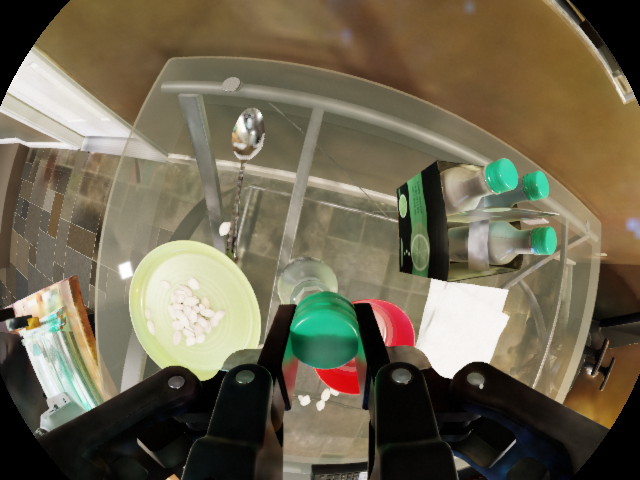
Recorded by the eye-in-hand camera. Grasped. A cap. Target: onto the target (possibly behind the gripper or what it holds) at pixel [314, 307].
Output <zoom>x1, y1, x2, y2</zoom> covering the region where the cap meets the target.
<zoom>270, 260, 380, 370</zoom>
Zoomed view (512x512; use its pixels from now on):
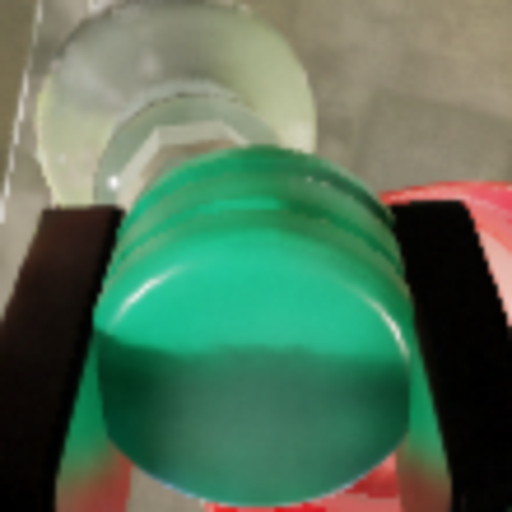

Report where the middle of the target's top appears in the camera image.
(205, 222)

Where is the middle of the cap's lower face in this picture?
(260, 279)

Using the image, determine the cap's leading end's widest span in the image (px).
299

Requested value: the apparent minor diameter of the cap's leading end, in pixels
255

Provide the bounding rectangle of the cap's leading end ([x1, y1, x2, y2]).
[110, 142, 409, 399]

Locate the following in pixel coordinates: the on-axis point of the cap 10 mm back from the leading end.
(257, 342)

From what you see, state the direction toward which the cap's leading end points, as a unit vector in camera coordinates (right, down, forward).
[0.04, -0.18, 0.98]

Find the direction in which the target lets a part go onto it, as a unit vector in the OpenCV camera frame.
[-0.10, 0.04, 0.99]

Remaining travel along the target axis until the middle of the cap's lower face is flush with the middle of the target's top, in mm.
Hard to tell from nearly end-on: about 23 to 37 mm. A look from the side would help.

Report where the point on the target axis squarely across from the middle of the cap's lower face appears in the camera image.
(234, 314)

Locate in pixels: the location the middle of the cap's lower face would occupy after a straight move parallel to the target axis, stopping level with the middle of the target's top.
(224, 196)

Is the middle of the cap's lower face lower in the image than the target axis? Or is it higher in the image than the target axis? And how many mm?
3.1 mm higher

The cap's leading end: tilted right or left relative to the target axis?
right

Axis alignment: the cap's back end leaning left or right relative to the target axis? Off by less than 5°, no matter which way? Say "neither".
left

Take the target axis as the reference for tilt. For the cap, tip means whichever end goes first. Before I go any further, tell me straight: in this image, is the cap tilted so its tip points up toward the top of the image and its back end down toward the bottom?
Yes
